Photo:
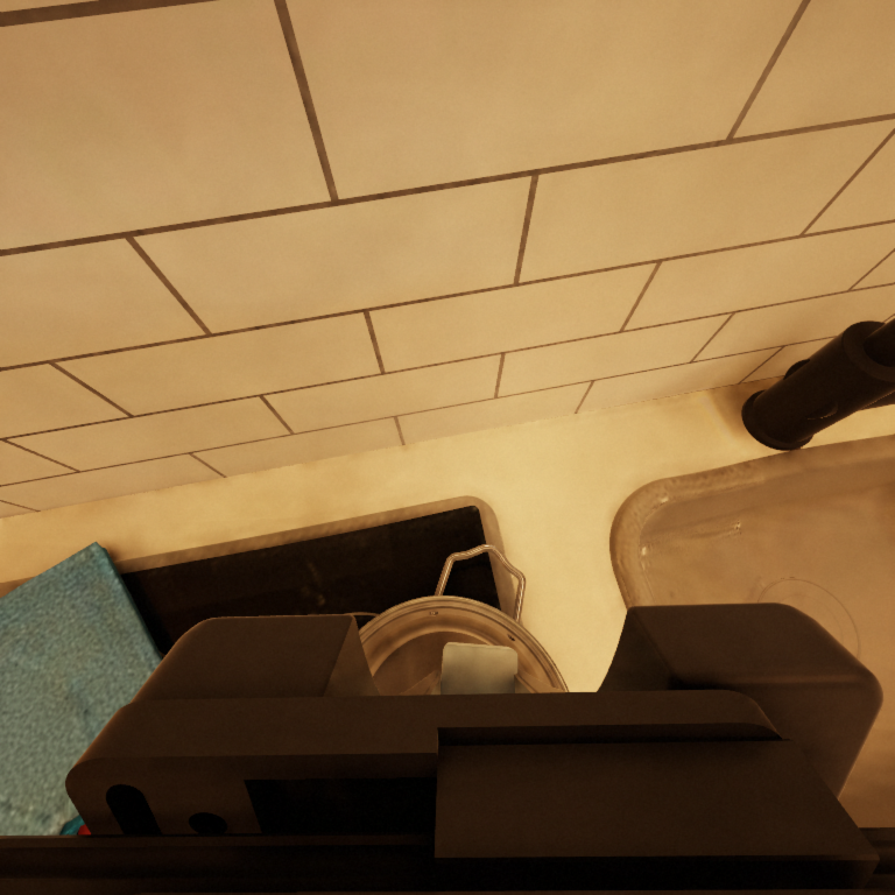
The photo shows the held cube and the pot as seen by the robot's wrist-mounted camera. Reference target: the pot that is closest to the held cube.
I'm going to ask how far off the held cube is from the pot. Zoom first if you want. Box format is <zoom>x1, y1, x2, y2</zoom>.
<zoom>160, 345, 710, 895</zoom>
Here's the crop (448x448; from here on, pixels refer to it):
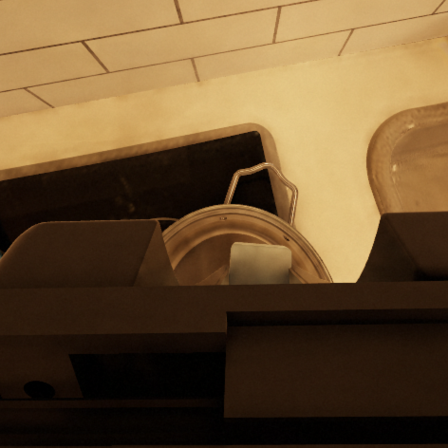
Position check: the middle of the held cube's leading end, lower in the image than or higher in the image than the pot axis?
higher
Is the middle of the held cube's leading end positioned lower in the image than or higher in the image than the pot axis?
higher
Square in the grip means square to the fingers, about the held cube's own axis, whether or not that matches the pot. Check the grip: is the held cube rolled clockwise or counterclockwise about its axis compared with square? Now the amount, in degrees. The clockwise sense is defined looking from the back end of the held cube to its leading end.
5° clockwise
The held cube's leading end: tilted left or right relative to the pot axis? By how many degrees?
1° right
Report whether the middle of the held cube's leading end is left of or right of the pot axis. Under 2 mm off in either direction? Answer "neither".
right
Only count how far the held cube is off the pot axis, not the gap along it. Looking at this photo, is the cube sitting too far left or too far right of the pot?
It's sitting too far right.
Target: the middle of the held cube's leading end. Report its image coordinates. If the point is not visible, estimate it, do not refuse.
[258, 273]
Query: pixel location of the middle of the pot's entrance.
[231, 326]
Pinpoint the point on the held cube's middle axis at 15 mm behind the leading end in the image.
[259, 278]
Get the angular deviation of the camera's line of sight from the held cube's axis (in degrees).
7
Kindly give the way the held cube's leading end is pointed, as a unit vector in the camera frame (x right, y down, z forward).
[0.04, 0.37, 0.93]
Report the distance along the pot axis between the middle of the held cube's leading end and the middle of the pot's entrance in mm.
Unclear when looking along the axis: about 0 to 19 mm. A side view would help.
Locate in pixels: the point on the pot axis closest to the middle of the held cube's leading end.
[230, 330]
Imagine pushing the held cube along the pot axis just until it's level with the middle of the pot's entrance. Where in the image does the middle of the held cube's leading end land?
[258, 271]
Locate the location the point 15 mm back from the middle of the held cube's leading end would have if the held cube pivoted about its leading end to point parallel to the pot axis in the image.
[260, 277]
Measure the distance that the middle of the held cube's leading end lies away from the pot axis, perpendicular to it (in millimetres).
24.7
